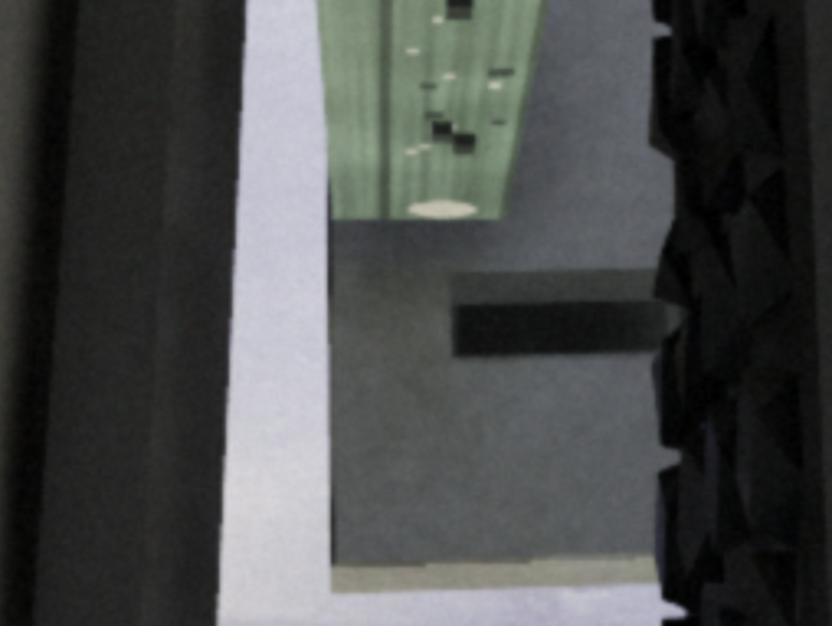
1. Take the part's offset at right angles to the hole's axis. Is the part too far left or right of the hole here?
left
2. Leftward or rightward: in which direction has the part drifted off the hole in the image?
Leftward
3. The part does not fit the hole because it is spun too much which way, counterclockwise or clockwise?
clockwise
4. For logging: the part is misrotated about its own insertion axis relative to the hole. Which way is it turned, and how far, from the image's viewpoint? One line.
clockwise 2 degrees
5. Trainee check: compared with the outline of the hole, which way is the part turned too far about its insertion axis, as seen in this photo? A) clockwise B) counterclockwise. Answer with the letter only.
A
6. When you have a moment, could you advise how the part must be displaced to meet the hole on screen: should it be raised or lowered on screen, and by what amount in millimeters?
Lowered, 6.4 mm
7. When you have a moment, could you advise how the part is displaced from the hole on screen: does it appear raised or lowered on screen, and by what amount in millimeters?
Raised, 6.4 mm
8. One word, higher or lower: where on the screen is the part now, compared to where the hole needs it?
higher
